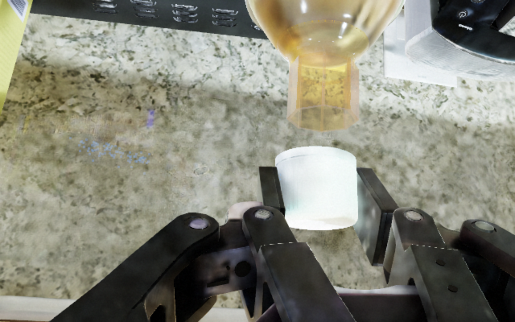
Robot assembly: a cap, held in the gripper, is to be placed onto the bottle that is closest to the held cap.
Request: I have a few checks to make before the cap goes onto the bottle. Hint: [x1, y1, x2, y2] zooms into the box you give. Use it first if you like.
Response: [210, 80, 400, 270]
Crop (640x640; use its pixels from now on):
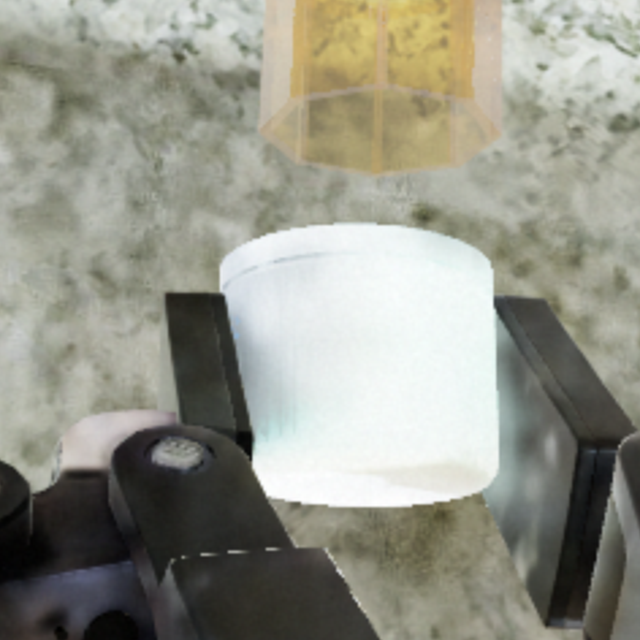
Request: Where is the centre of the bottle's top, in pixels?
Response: (378, 134)
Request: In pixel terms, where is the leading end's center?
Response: (353, 273)
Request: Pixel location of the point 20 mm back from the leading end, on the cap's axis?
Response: (351, 439)
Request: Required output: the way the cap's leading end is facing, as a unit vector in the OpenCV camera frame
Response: [0.06, -0.93, 0.36]
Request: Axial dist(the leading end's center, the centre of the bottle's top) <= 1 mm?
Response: no
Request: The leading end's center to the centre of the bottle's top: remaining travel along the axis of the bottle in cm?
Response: 1.26 cm
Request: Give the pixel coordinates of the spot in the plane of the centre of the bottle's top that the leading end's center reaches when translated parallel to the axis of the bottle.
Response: (355, 173)
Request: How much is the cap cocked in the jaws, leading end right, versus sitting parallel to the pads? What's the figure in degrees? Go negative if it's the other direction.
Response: 3
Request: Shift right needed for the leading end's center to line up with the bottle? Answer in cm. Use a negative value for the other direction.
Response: 0.25
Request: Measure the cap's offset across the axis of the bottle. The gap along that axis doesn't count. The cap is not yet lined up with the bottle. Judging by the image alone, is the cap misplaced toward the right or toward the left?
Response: Toward the left
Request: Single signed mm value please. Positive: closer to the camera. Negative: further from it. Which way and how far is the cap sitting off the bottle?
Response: -12.1
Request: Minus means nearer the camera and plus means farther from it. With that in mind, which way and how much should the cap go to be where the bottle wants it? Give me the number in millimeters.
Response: -12.1 mm
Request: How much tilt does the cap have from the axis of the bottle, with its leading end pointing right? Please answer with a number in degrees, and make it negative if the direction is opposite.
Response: -1
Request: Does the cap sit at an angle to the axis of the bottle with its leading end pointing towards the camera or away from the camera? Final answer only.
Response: away
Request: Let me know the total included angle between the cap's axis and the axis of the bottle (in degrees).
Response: 4 deg
